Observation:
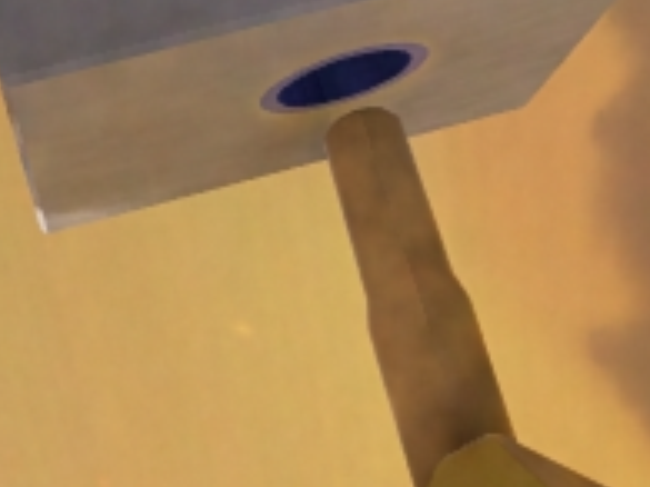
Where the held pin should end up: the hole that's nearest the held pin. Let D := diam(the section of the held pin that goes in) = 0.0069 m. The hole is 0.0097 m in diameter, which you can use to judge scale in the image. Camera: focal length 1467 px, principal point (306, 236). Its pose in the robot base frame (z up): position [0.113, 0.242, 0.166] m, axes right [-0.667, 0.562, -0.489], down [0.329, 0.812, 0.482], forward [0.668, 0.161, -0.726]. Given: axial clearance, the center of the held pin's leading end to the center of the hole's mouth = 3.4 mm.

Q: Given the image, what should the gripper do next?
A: Swing the held pin's back end 13 degrees farther from the camera, pivoting on its leading end. Then guide it straight in.
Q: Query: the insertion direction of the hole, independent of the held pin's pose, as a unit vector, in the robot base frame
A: [0.00, -0.90, -0.44]
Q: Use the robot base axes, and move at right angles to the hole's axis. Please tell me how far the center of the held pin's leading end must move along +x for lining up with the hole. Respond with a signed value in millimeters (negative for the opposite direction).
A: 0.1
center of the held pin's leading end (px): (359, 124)
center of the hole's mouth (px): (344, 79)
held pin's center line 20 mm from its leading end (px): (444, 395)
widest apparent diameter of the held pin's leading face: 82 px
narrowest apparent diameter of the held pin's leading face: 37 px
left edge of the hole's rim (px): (276, 101)
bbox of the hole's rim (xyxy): [276, 49, 412, 106]
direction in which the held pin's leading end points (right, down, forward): [-0.25, -0.88, 0.39]
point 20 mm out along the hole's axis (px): (432, 357)
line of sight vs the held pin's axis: 63 degrees
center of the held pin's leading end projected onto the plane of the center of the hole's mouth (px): (345, 78)
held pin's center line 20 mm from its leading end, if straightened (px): (449, 405)
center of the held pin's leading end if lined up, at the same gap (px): (358, 124)
